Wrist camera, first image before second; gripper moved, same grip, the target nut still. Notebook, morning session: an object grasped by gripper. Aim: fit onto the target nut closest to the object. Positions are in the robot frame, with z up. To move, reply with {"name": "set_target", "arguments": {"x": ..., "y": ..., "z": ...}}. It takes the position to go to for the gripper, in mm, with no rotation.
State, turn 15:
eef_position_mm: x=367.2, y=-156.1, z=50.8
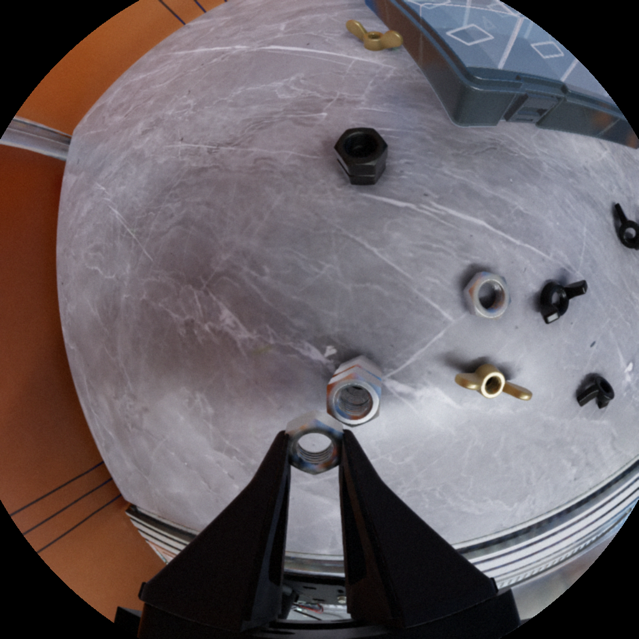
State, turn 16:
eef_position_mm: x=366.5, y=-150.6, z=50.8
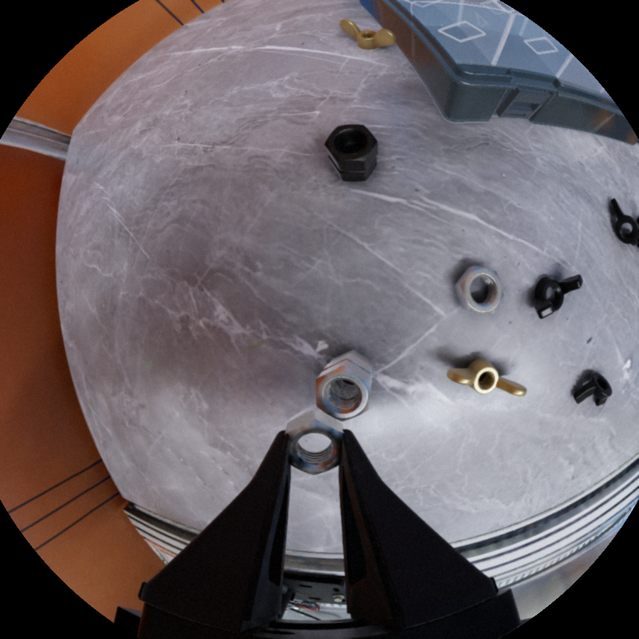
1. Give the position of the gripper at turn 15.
x=367.2, y=-156.1, z=50.8
